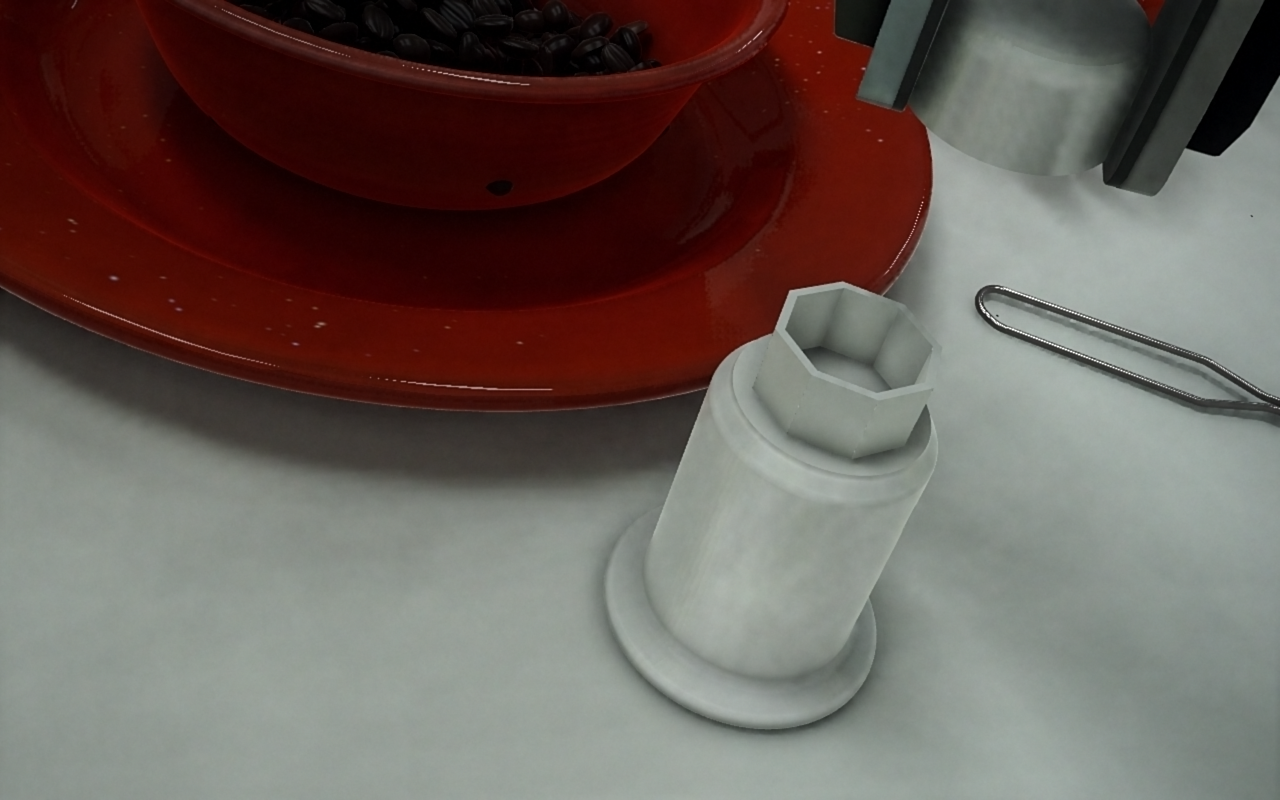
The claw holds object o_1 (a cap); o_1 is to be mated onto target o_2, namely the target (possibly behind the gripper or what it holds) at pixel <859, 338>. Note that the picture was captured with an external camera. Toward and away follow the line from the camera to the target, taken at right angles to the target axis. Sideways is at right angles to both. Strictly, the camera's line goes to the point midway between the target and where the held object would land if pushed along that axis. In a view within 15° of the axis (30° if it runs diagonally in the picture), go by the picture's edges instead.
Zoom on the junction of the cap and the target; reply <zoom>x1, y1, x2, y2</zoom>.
<zoom>600, 0, 1280, 680</zoom>
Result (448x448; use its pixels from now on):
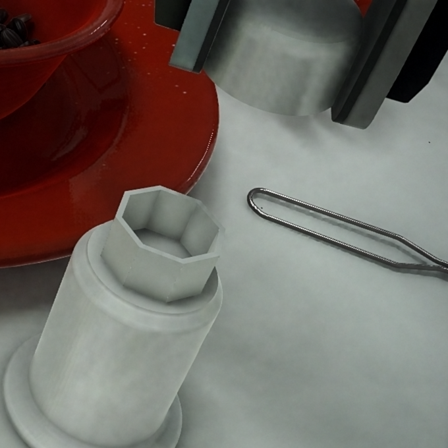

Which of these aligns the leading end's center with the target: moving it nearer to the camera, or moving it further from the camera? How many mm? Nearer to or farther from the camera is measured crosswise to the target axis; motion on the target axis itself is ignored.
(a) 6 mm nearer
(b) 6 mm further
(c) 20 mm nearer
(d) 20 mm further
c

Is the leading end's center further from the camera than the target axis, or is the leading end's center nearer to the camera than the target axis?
further

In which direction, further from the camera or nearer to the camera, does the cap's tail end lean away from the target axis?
nearer

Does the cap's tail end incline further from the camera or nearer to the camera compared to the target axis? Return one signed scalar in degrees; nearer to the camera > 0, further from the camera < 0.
7.1
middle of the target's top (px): [171, 222]
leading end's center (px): [269, 66]
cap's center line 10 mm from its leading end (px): [287, 27]
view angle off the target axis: 53.7°
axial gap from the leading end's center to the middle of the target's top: 34 mm
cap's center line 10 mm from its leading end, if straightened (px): [289, 25]
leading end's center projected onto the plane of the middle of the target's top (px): [212, 187]
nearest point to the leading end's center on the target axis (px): [227, 96]
